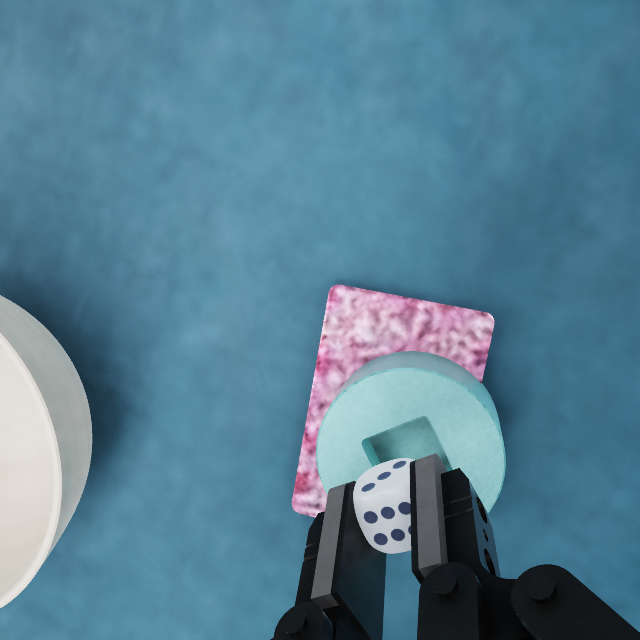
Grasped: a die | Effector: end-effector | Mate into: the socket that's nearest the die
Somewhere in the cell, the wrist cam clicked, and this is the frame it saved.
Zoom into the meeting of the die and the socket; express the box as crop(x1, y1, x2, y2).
crop(330, 360, 540, 570)
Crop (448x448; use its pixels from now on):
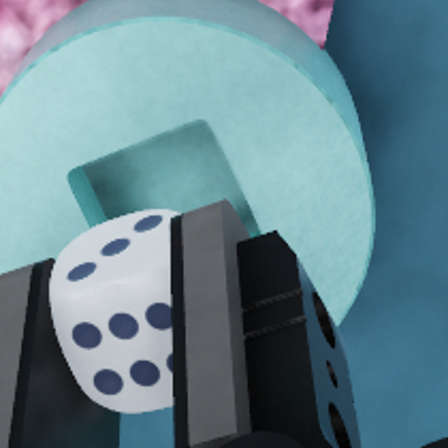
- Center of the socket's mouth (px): (166, 213)
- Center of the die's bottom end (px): (149, 270)
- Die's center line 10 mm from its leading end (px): (142, 312)
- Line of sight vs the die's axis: 31 deg
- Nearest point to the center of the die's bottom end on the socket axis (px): (156, 272)
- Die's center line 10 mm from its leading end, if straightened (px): (143, 304)
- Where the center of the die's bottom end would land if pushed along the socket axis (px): (160, 211)
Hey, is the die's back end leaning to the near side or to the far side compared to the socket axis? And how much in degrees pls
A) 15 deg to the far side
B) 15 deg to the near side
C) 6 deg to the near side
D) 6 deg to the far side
D
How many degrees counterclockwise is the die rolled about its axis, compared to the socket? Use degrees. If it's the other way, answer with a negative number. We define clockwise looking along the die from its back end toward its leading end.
-3
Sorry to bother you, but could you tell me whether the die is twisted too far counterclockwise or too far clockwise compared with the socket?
Clockwise
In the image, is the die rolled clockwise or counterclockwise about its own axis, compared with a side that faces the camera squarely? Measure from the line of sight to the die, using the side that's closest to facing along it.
Counterclockwise
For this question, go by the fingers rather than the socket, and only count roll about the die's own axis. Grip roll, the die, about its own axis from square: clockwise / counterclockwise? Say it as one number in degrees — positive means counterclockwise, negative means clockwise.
-2
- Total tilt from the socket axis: 6 deg
